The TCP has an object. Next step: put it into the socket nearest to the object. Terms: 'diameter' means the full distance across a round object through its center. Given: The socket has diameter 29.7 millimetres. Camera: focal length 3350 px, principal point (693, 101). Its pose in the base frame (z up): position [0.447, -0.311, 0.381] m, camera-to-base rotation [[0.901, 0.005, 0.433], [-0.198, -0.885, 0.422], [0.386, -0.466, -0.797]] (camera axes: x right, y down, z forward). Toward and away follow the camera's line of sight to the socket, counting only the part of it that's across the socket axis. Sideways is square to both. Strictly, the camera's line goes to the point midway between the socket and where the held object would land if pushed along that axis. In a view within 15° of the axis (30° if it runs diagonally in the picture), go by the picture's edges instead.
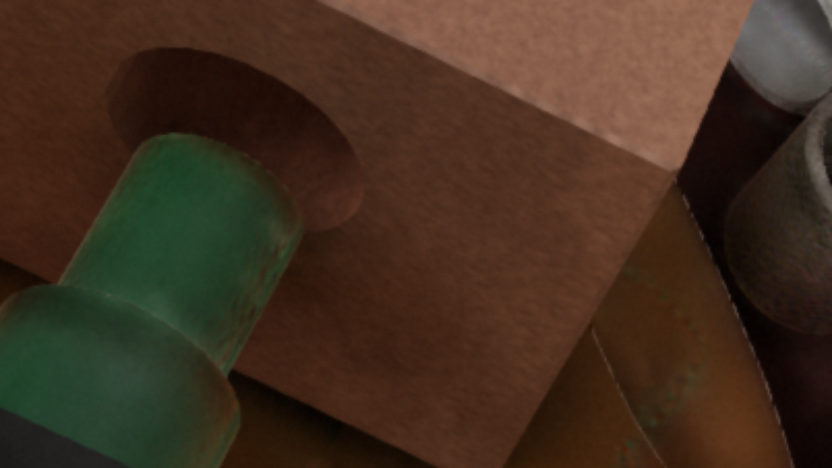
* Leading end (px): (220, 192)
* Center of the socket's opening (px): (234, 142)
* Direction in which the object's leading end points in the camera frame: [0.34, -0.74, 0.59]
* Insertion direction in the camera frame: [0.32, -0.74, 0.59]
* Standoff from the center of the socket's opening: 3.1 mm
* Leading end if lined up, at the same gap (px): (222, 165)
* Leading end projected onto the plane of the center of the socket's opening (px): (232, 170)
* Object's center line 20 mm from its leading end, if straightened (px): (142, 338)
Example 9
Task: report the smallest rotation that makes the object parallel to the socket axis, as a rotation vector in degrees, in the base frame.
[0, 0, 1]
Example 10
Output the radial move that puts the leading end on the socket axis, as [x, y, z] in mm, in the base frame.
[-1.2, 0.7, 5.0]
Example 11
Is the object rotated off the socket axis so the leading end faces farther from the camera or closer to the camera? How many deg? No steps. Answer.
0°
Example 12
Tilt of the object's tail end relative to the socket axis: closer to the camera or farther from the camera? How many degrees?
0°
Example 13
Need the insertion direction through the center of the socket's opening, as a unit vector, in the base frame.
[0.54, 0.84, 0.00]
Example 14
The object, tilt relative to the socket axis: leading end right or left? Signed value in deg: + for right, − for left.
1
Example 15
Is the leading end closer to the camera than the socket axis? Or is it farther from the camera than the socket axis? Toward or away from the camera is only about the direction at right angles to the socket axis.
Farther
